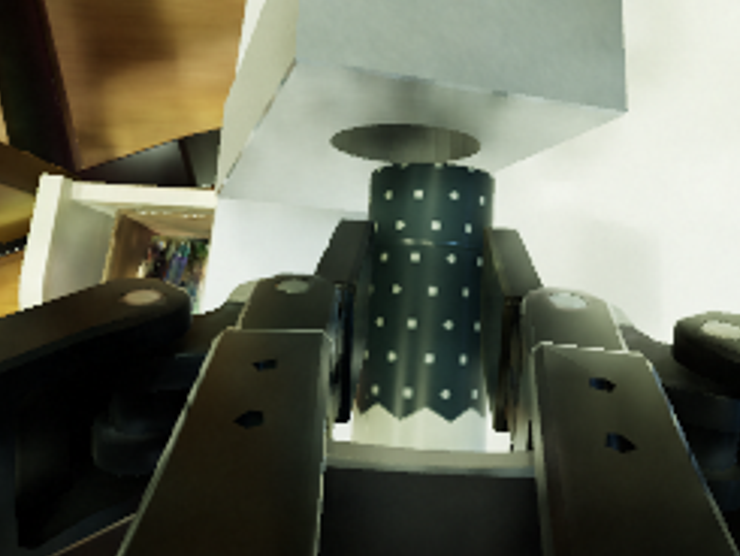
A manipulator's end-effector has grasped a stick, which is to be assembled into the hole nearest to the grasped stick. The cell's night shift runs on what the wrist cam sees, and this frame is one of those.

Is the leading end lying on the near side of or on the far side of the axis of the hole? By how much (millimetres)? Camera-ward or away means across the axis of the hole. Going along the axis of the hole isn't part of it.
Unclear from this view: probably between 8.0 mm to the near side and 3.0 mm to the far side. I'd look again from closer, or from another side.

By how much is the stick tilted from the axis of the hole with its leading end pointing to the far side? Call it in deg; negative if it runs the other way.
-1

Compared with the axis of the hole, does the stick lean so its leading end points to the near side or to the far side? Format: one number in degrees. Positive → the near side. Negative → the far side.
1

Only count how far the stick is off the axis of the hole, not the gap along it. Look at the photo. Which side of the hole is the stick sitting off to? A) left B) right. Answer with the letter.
B

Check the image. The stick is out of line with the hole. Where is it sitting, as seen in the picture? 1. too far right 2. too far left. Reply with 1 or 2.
1
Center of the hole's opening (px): [405, 145]
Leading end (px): [432, 175]
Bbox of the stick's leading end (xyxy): [370, 161, 495, 187]
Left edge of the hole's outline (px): [330, 143]
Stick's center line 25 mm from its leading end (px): [428, 298]
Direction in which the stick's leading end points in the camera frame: [0.04, -0.97, 0.24]
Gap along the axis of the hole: 6.0 mm
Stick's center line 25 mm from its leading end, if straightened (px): [429, 298]
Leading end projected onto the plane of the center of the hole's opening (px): [433, 147]
